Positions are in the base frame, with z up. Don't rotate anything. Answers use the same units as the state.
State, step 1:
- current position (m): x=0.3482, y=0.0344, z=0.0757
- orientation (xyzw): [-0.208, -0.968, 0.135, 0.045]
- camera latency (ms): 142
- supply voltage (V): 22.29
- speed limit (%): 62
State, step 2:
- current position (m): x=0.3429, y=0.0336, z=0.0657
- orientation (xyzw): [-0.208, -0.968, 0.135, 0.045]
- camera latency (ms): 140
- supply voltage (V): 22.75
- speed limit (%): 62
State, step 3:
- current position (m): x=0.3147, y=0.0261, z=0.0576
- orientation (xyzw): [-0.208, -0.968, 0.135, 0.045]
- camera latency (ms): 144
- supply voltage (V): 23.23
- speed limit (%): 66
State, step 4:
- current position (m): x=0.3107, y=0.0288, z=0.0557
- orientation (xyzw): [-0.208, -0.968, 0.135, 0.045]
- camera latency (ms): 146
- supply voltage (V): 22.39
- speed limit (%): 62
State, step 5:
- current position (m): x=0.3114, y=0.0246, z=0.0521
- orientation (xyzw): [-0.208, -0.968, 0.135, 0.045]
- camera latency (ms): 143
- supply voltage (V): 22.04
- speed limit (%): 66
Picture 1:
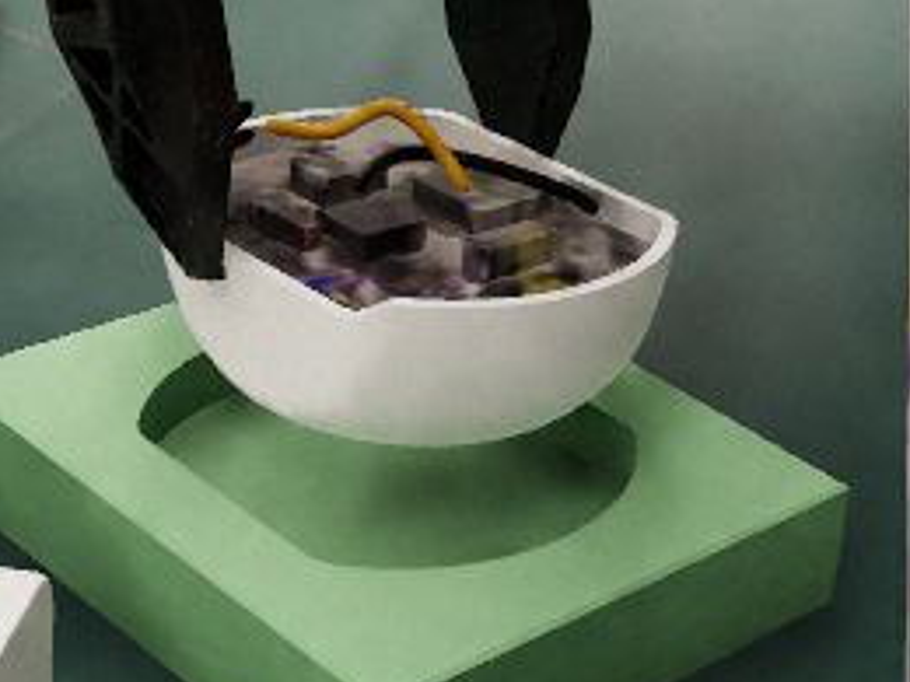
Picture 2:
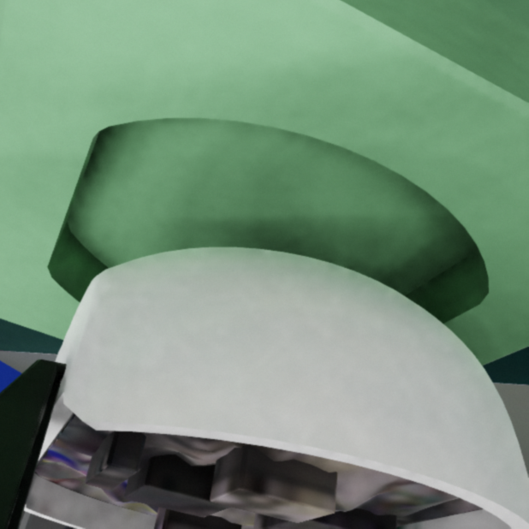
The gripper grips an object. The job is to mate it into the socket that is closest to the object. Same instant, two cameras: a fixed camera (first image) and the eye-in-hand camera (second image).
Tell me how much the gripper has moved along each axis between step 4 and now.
x=0.0007, y=-0.0042, z=-0.0036
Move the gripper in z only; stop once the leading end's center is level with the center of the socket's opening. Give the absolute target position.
x=0.3114, y=0.0246, z=0.0409
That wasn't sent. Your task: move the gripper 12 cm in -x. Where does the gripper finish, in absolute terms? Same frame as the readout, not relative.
x=0.1914, y=0.0246, z=0.0521
